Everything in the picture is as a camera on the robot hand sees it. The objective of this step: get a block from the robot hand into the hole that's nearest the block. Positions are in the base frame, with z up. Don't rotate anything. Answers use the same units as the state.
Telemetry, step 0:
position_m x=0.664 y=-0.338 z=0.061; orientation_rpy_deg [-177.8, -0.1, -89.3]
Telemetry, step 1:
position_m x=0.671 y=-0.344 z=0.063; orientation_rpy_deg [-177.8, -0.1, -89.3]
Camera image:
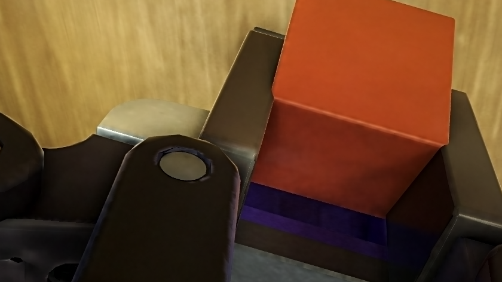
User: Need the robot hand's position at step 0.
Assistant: x=0.664 y=-0.338 z=0.061
